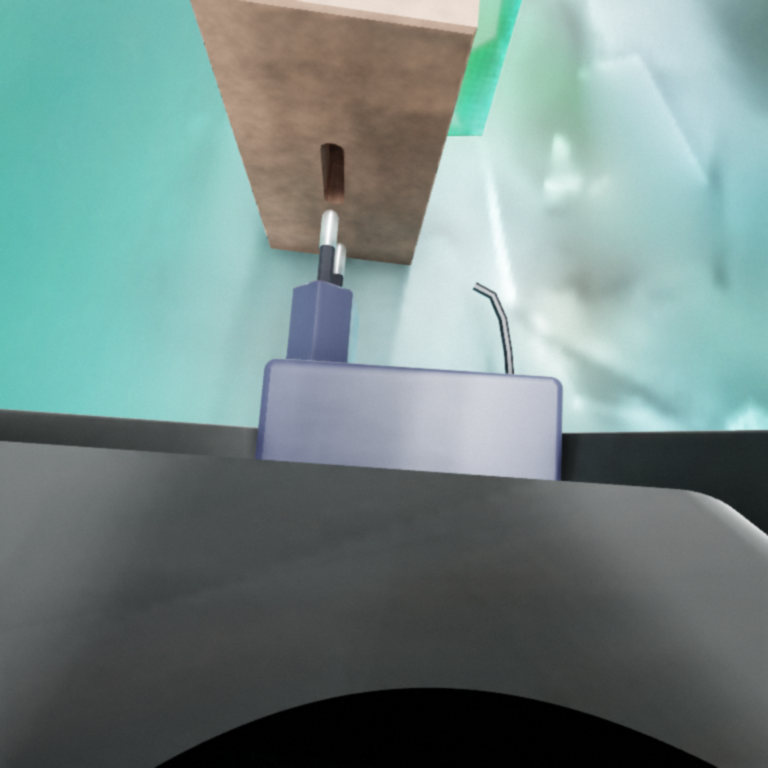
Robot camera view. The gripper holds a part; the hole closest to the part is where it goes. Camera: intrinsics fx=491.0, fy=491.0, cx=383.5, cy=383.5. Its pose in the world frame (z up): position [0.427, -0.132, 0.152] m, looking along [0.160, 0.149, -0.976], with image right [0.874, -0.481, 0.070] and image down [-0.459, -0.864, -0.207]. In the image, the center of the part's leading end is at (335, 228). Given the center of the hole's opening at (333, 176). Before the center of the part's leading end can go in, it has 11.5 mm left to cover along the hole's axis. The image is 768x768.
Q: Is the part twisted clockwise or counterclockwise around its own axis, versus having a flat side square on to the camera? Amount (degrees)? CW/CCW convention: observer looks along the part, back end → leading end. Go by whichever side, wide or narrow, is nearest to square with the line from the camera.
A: 9° counterclockwise

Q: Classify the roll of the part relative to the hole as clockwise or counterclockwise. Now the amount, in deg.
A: 5° counterclockwise

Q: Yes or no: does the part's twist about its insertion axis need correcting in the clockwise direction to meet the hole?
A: Yes

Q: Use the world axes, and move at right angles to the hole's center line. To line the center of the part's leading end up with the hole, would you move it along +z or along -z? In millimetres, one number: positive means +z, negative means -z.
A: 4.2

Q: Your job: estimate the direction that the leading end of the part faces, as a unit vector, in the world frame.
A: [0.54, 0.84, 0.09]

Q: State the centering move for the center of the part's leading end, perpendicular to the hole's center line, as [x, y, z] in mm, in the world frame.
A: [-1.5, 1.0, 4.2]

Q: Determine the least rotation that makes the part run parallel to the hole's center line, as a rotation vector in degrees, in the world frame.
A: [-4, 3, -2]

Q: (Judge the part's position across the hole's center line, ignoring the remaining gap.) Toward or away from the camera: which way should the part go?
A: Toward the camera

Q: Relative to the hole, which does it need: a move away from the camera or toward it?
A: toward

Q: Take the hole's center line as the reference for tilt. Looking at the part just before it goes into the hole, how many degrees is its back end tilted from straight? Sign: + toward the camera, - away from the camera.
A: -5°

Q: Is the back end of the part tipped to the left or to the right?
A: right

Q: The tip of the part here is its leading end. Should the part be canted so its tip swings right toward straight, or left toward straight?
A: Right

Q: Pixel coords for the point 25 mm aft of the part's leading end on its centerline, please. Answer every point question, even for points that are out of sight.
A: (327, 325)

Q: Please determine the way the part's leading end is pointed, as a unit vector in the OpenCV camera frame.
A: [0.07, -0.99, 0.12]

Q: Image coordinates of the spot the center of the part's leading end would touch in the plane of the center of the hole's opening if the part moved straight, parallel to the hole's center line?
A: (340, 187)
